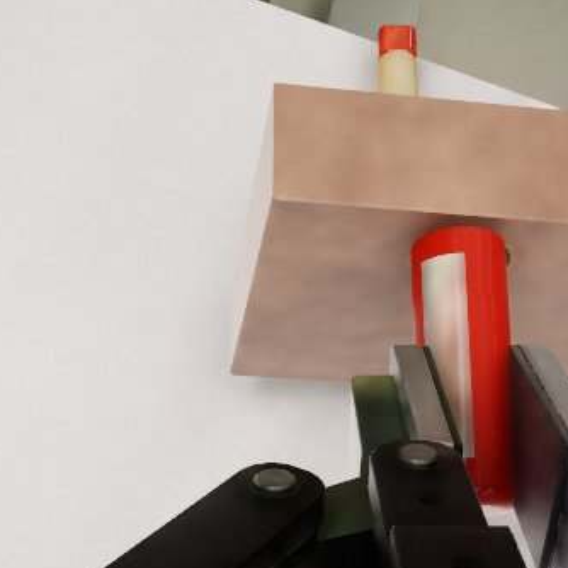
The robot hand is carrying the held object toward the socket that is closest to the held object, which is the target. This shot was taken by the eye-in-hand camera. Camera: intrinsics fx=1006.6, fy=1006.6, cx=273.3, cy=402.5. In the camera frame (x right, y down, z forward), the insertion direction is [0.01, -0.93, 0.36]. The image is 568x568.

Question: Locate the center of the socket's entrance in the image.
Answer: (460, 262)
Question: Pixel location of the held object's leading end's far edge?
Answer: (458, 266)
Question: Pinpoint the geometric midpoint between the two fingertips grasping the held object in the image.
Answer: (460, 396)
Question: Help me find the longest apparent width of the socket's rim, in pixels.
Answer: 100
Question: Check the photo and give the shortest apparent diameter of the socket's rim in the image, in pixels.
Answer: 47
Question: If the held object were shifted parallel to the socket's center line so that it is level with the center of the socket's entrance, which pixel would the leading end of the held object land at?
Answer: (456, 238)
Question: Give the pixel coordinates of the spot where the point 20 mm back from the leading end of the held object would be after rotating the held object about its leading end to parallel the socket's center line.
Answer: (463, 352)
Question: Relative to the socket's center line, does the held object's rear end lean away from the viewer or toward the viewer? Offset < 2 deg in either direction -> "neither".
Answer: away
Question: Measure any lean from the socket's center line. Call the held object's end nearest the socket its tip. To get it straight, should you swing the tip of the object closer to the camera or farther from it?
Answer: farther
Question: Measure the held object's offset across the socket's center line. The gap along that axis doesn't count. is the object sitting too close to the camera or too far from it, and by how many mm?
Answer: too close to the camera, 8.7 mm
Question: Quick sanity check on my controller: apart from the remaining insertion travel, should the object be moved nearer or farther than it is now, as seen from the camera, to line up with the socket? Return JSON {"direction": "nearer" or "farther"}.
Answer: {"direction": "farther"}
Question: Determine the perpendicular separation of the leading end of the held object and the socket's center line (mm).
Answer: 8.7
